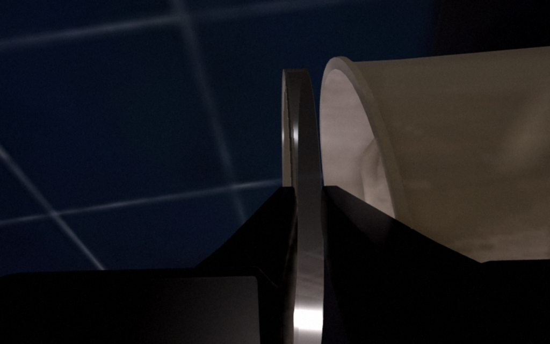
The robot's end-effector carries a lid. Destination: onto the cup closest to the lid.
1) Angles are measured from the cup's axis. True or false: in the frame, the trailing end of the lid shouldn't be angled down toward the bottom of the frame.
False

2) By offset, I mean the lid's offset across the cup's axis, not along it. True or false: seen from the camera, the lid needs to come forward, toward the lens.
True

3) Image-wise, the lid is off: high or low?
High
